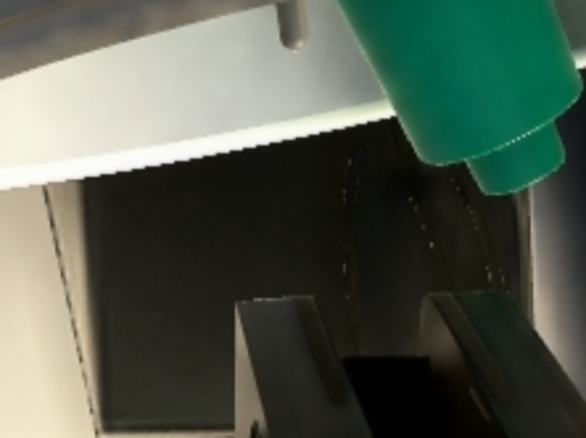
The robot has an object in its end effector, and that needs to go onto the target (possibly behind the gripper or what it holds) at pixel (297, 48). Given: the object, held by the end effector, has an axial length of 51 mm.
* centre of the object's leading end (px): (366, 357)
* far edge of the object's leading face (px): (366, 356)
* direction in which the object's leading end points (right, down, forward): [-0.04, -1.00, -0.05]
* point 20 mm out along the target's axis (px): (344, 269)
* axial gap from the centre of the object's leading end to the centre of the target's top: 28.0 mm
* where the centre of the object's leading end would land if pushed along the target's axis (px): (299, 43)
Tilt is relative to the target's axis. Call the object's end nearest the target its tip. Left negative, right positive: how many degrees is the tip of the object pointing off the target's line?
10.0°
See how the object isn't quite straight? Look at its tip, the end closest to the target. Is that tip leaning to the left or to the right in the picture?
Right
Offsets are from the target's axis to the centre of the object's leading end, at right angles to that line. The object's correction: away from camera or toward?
Away from the camera.
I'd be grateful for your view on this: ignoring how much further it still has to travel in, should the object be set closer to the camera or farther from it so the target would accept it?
farther
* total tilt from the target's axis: 10.0°
